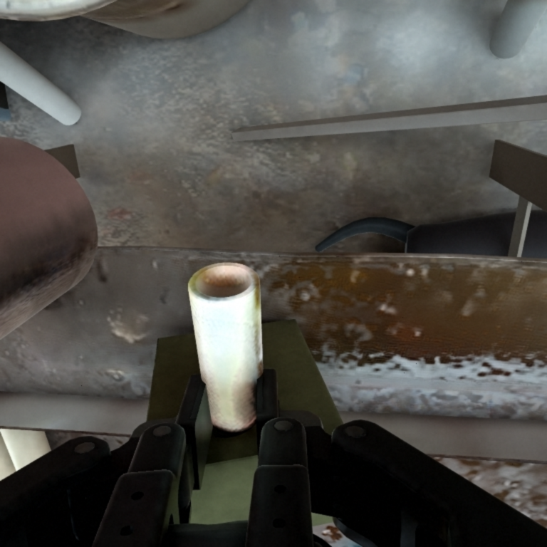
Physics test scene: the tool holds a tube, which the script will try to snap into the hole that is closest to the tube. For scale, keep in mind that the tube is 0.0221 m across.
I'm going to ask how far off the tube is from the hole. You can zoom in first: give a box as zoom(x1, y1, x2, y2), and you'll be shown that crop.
zoom(30, 190, 340, 500)
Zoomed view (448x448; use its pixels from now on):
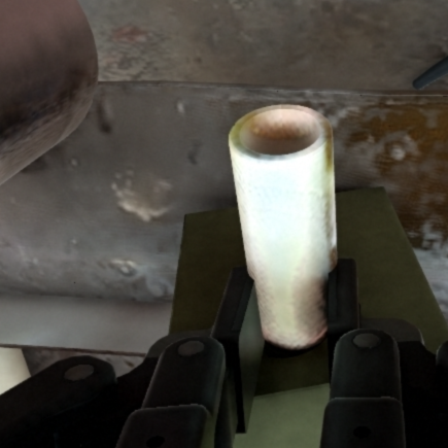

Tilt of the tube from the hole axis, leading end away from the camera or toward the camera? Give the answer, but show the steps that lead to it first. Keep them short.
Leading end at (297, 315)
50 mm back along its center line: (283, 166)
If it were straight, that would be at (276, 145)
The difference has a component of 18.2 px toward the camera
At about 1.87 px/mm, that's 18.2 / 1.87 = 9.7 mm
Its tail end leans asin(9.7 / 50) = 11° that way, so its leading end points away from the camera
Answer: Away

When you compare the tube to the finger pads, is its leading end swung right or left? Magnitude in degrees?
Left, 1°

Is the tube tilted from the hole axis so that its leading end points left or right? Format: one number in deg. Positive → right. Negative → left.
-1
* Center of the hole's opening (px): (287, 325)
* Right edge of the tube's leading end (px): (338, 309)
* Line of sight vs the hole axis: 50°
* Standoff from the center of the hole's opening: 3.0 mm
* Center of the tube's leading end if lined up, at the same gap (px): (286, 316)
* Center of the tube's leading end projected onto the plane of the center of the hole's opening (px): (298, 324)
